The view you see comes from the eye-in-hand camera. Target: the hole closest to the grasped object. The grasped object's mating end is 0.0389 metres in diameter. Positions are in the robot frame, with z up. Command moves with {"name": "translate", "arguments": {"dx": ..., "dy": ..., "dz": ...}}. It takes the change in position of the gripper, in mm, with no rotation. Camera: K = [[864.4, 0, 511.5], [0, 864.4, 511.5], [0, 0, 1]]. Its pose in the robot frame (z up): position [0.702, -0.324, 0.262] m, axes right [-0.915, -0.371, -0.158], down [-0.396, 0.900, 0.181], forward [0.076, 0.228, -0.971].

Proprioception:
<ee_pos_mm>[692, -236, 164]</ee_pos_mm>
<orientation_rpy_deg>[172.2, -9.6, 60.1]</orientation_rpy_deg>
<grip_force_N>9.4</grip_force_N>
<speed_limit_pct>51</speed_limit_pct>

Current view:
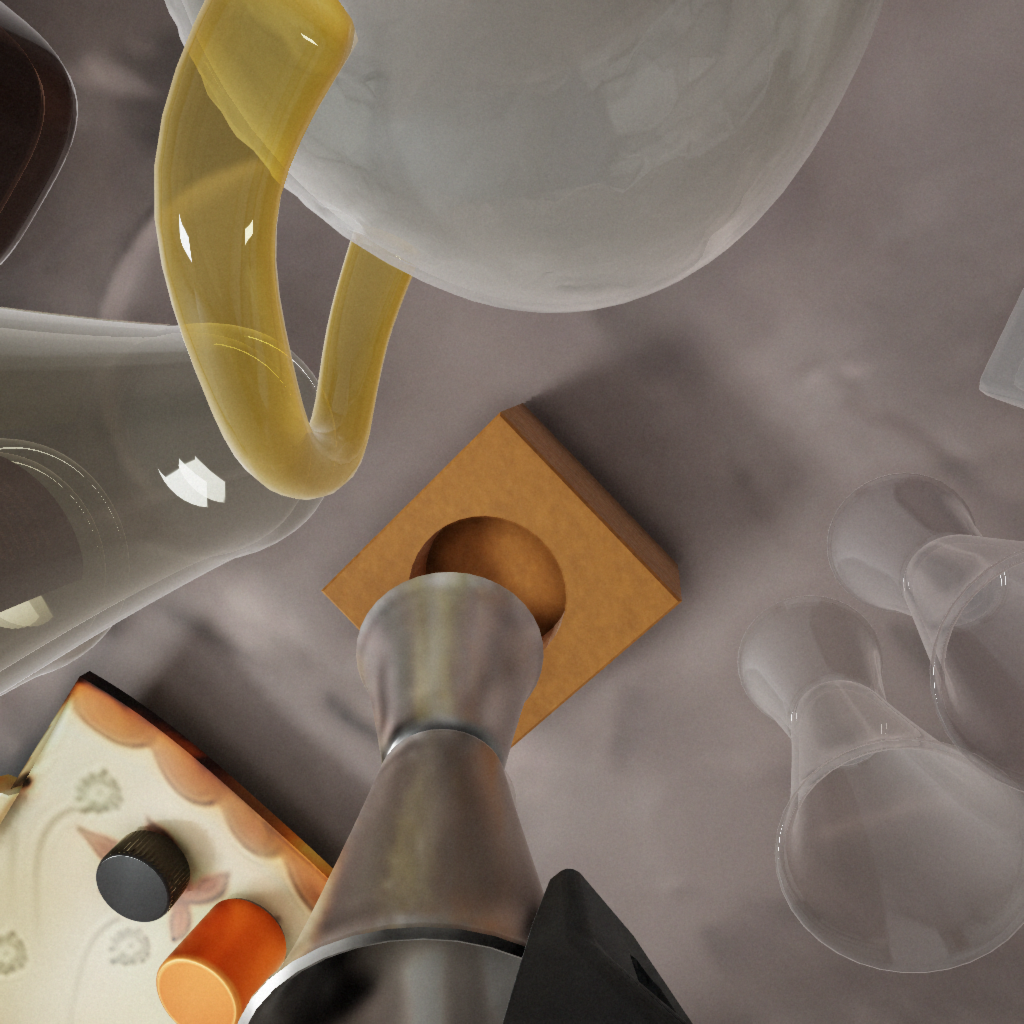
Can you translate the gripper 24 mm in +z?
{"name": "translate", "arguments": {"dx": 0, "dy": 0, "dz": 24}}
